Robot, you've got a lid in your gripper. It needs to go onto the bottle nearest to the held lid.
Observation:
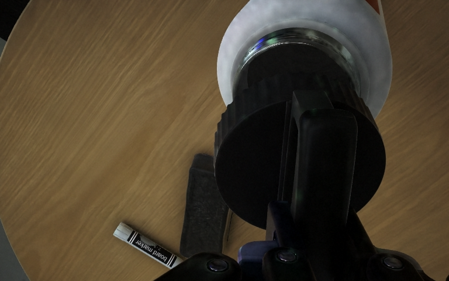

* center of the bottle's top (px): [292, 102]
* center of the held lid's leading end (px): [293, 142]
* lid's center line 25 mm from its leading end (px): [300, 178]
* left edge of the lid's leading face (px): [214, 132]
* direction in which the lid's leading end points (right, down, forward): [0.00, -0.55, 0.83]
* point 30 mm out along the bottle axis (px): [283, 131]
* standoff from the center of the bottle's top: 19.2 mm
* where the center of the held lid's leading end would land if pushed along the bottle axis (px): [298, 123]
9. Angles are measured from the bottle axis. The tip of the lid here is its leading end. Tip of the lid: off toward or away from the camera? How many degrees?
Toward, 3.2°
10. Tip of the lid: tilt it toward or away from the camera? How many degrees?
Away, 3.2°
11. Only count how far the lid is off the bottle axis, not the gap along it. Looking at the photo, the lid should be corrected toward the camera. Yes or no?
Yes
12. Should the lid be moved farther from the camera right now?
No
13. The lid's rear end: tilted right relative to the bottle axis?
yes
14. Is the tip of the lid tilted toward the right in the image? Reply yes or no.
no
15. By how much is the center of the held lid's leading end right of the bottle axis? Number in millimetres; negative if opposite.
+5.0
